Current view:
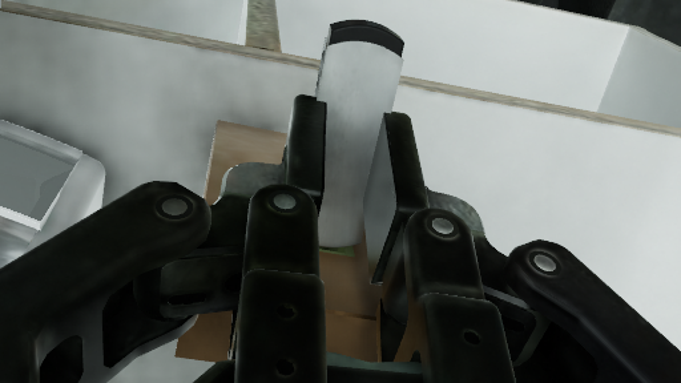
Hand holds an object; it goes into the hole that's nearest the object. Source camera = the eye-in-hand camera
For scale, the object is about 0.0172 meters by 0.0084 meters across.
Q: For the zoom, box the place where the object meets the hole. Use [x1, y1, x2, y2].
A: [220, 0, 570, 350]
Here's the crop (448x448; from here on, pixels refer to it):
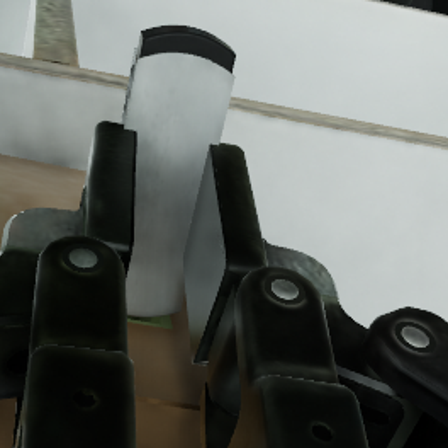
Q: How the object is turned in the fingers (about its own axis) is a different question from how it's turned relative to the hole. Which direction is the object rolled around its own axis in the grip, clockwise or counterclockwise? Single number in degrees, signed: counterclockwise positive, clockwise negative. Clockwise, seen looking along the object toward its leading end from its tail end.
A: +1
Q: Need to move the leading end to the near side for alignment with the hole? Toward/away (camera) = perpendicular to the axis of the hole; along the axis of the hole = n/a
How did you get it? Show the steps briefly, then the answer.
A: Leading end at (132, 313), hole at (114, 304)
Gap along the axis ≈ 0.4 mm
Pushed straight in, it lands at (132, 314)
Its miss has a component of 5.1 px to the near side
Scale that way ≈ 2.37 px/mm
Offset = 5.1 / 2.37 = 2.2 mm
Answer: No
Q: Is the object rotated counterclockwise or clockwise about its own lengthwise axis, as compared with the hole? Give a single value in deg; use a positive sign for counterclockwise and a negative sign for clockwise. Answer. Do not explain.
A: -1
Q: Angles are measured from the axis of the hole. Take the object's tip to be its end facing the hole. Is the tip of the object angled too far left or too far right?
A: Too far right
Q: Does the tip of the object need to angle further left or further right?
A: Further left
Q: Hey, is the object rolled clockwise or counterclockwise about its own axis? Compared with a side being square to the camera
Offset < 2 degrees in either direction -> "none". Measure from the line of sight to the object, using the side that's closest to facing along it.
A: Counterclockwise
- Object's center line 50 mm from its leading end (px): (185, 63)
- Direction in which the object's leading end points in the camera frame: [-0.19, 0.90, 0.39]
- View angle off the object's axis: 62 degrees
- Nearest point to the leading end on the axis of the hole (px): (115, 303)
